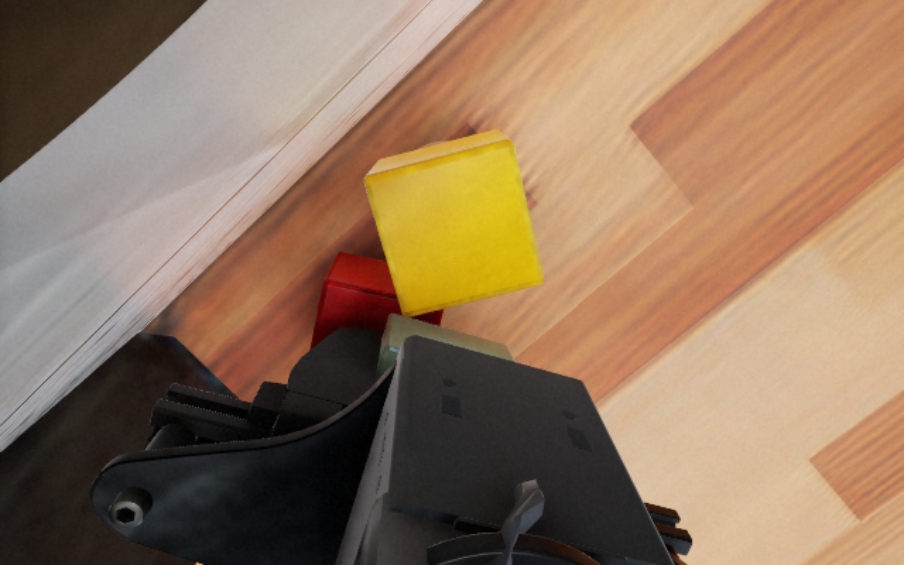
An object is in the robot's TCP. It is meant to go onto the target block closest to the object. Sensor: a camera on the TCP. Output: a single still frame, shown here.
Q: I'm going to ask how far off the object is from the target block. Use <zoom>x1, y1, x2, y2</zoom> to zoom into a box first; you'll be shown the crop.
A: <zoom>240, 180, 620, 560</zoom>
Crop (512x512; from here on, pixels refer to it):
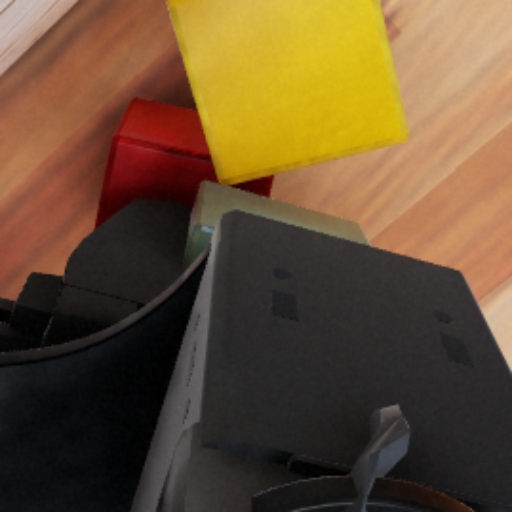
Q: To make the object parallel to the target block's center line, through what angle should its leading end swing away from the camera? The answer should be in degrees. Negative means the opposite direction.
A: -5.8
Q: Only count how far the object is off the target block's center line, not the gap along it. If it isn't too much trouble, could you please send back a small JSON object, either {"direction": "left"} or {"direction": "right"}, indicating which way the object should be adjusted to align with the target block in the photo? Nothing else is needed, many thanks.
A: {"direction": "left"}
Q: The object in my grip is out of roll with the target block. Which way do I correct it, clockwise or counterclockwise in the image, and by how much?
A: Counterclockwise, by 3.8°.
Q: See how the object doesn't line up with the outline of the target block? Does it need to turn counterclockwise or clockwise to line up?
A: counterclockwise
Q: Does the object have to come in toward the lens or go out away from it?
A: in
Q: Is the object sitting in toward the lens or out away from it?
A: out
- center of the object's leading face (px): (258, 277)
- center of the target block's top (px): (178, 227)
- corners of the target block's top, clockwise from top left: (111, 134), (276, 170), (241, 314), (82, 283)
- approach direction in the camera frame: [-0.03, -0.28, 0.96]
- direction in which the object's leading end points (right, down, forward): [-0.06, -0.19, 0.98]
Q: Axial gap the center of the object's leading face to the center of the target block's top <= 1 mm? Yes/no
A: no
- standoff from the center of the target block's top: 8 mm
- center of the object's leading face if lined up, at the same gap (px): (174, 245)
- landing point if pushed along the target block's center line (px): (258, 258)
